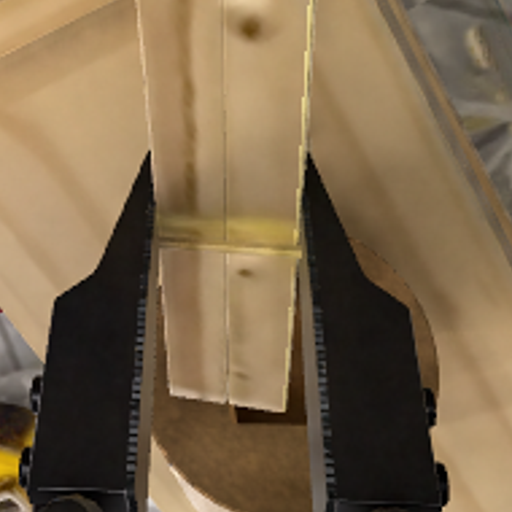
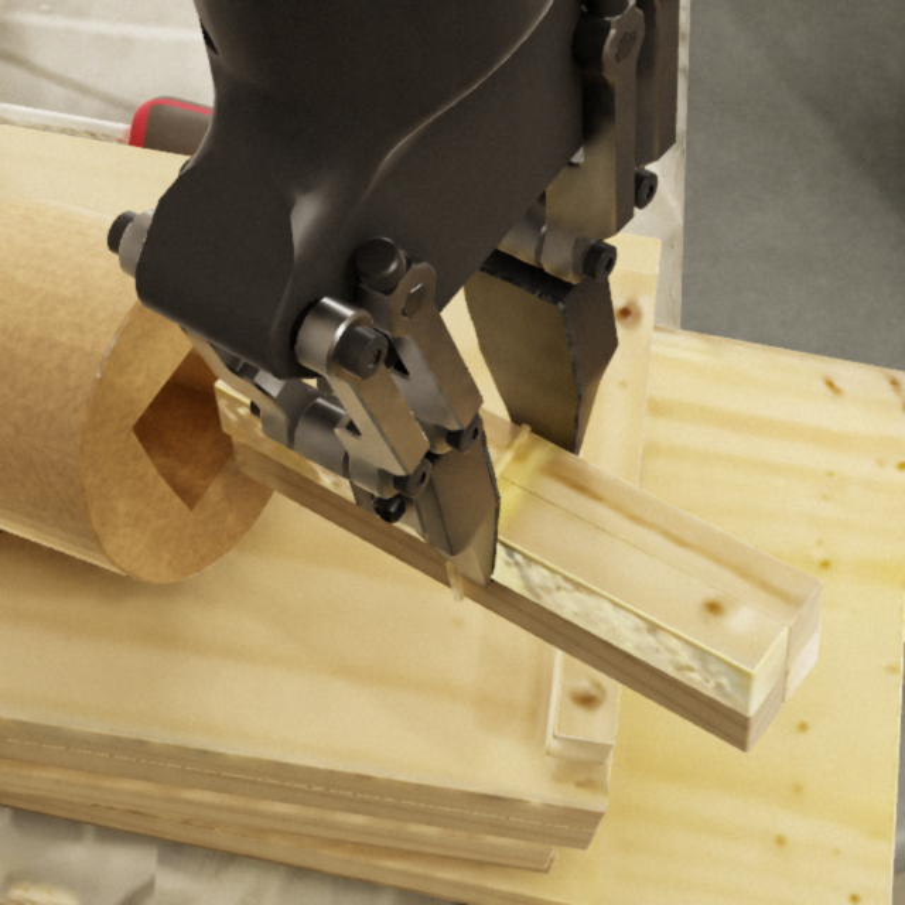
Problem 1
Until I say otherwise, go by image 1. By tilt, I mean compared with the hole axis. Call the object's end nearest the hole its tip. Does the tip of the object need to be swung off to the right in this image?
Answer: Yes.

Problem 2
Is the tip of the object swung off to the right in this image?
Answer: No.

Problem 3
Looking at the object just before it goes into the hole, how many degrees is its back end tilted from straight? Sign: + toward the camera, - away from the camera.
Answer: -10°

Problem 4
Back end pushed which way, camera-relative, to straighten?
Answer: Toward the camera.

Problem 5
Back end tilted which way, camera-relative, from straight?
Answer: Away from the camera.

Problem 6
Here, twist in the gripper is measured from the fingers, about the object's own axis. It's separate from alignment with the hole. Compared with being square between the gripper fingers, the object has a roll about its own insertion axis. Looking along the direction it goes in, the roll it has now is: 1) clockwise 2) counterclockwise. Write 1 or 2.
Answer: 1

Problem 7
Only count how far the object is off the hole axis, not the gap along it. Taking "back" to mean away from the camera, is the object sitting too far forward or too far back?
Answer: too far back

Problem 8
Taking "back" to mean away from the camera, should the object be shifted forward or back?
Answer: forward

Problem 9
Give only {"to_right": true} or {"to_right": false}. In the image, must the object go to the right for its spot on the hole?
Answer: {"to_right": true}

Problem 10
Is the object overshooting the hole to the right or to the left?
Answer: left

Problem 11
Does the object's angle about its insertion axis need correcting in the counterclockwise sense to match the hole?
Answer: Yes.

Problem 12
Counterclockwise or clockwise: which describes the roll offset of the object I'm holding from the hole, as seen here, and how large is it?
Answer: Clockwise, 7°.

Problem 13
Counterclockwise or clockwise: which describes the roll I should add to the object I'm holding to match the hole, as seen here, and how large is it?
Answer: Counterclockwise, 7°.
